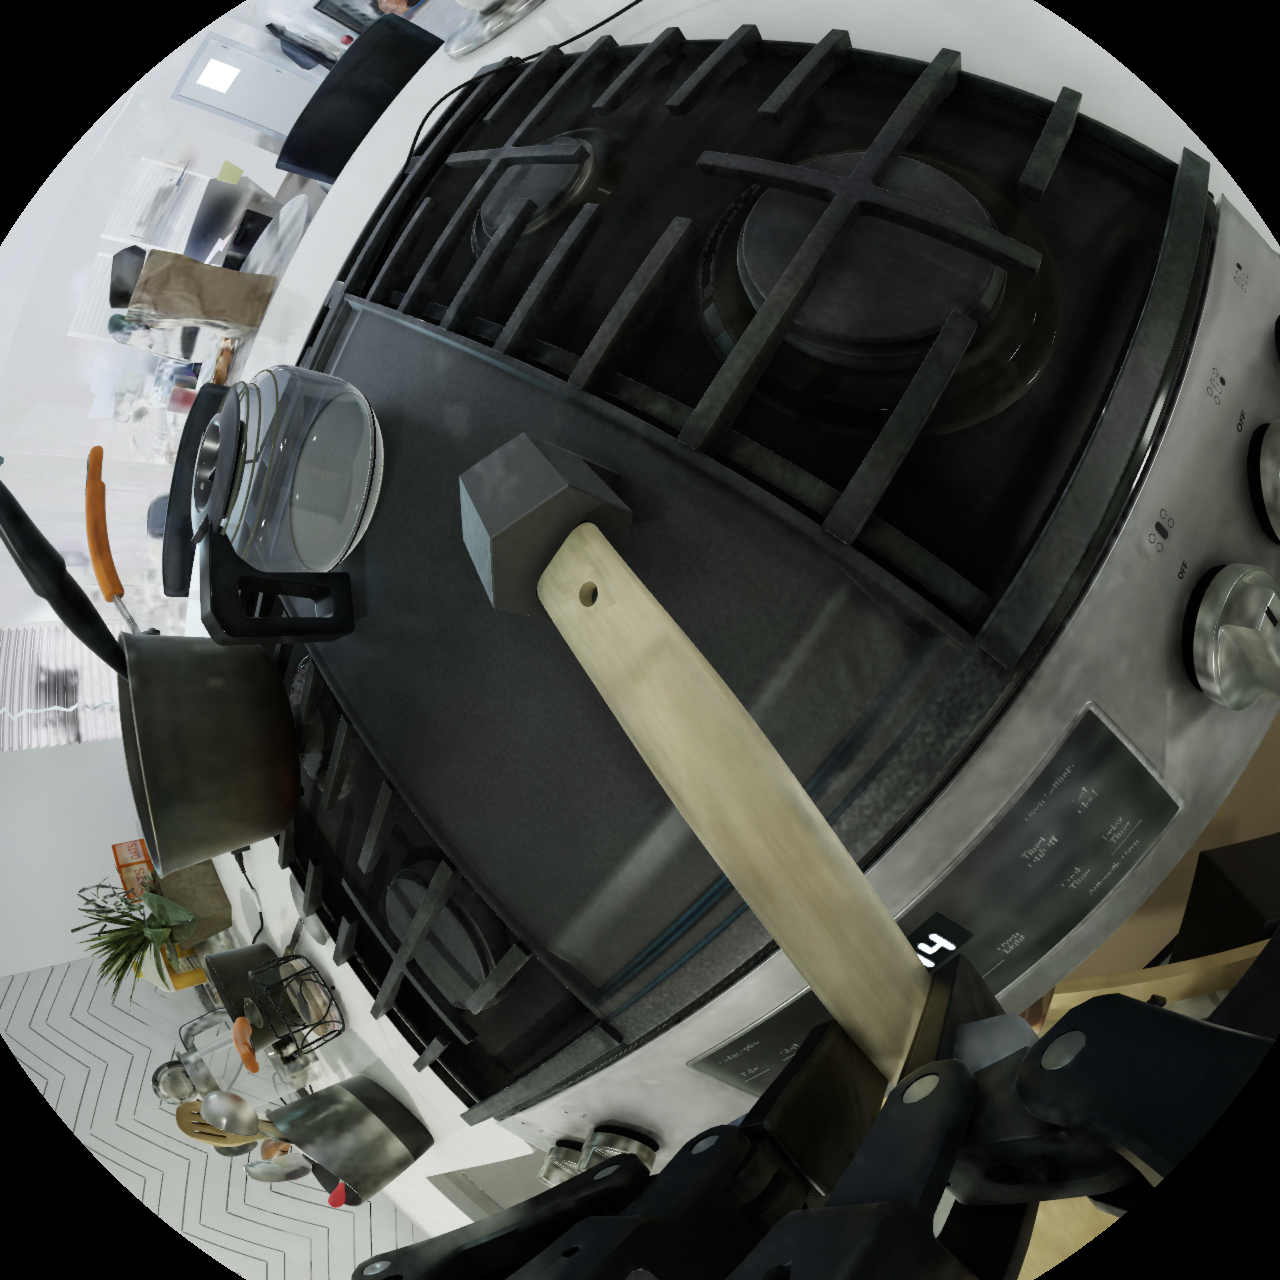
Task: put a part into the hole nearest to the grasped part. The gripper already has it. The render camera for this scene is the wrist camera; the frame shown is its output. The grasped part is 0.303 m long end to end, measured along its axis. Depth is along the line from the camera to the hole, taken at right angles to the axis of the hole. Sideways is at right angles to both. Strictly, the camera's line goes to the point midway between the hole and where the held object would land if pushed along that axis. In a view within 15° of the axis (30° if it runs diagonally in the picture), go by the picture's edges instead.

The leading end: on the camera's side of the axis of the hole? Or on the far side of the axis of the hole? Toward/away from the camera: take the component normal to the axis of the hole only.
Camera's side
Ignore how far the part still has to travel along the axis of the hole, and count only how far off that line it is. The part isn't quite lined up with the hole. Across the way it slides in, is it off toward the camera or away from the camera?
toward
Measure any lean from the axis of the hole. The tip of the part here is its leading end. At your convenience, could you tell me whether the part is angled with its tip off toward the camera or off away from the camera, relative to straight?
Toward
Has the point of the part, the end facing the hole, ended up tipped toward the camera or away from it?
Toward the camera
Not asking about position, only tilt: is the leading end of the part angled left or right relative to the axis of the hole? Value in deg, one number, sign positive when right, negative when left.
-1
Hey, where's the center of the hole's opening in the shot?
(563, 560)
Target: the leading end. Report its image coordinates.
(561, 556)
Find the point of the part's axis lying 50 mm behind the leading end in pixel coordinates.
(662, 697)
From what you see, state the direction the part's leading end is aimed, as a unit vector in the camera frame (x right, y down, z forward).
[-0.52, -0.71, 0.48]
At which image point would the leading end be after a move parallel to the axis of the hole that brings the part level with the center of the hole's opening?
(557, 550)
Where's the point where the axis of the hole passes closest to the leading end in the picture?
(567, 566)
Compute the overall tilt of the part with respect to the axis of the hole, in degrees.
7 degrees
